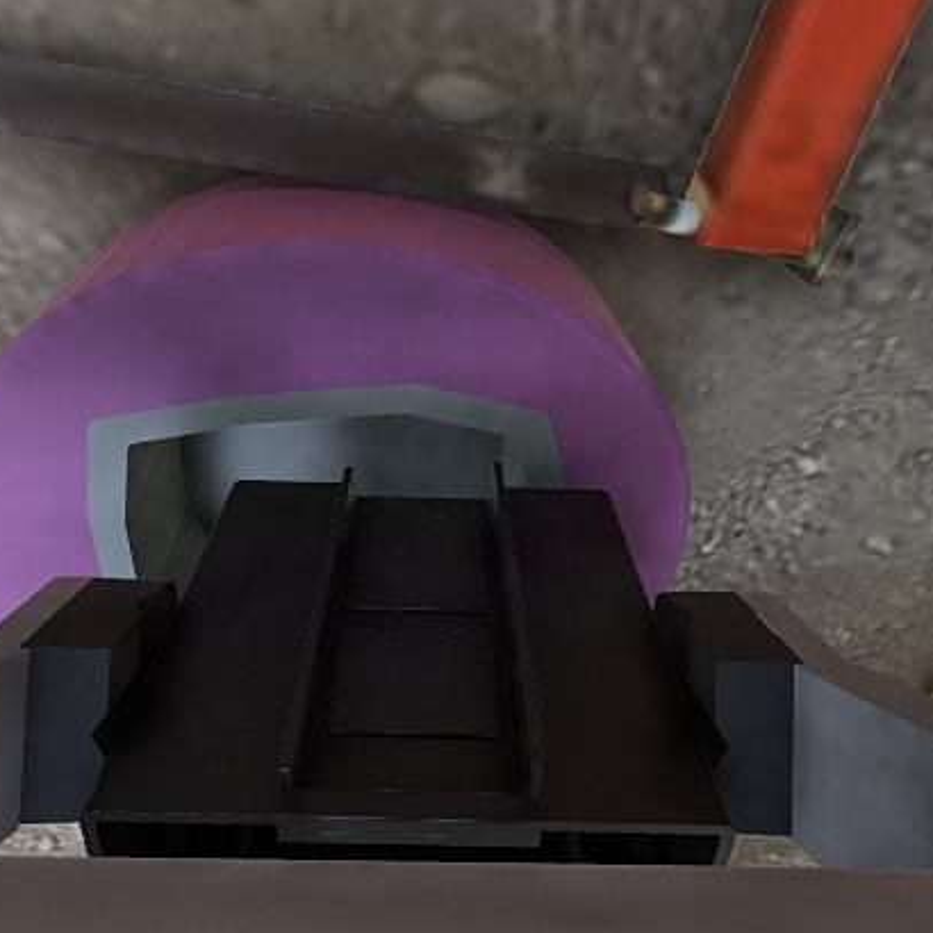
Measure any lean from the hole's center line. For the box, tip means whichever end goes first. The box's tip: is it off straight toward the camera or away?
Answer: Away, by 7°.
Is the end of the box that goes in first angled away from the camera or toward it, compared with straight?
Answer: away
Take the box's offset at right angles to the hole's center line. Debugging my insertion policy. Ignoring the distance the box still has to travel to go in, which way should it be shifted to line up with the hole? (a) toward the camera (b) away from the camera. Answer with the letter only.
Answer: a
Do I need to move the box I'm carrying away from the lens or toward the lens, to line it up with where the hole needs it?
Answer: I need to move it toward the lens.
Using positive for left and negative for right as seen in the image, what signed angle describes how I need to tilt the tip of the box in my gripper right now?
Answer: 4°
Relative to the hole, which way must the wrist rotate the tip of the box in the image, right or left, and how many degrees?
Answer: Left, 4 degrees
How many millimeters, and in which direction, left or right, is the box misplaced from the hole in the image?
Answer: 16.1 mm, right
